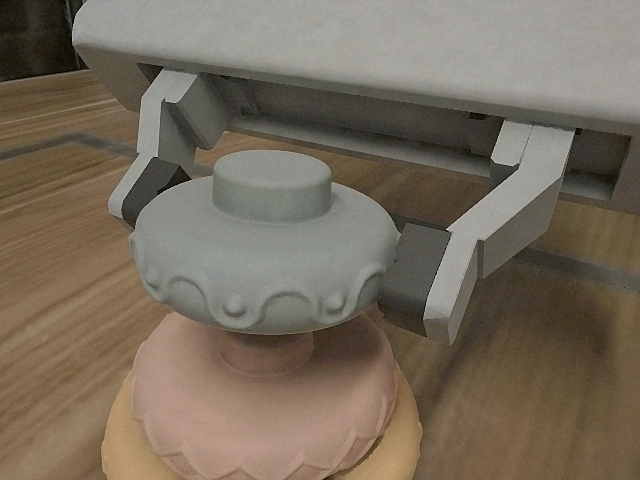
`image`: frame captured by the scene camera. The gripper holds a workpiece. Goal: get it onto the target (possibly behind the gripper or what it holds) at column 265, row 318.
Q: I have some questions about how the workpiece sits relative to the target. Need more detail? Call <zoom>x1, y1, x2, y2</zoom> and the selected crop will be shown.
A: <zoom>140, 110, 500, 470</zoom>
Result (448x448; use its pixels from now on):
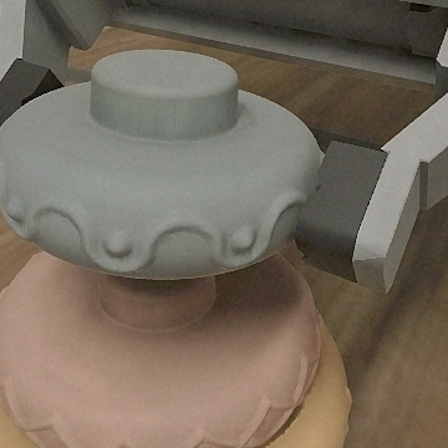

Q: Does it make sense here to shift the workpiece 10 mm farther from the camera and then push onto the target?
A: No. Tilt the workpiece's back end 2.9° left and 3.6° closer to the camera, pivoting on its leading end. Then make that move, and push it straight on.
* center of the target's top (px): [156, 259]
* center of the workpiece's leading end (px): [160, 201]
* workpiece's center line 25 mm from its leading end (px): [165, 76]
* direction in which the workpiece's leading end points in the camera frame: [-0.08, 0.91, 0.41]
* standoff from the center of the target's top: 21 mm
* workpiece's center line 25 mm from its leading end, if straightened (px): [158, 79]
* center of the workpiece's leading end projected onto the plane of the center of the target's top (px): [162, 286]
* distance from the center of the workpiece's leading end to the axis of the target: 10 mm
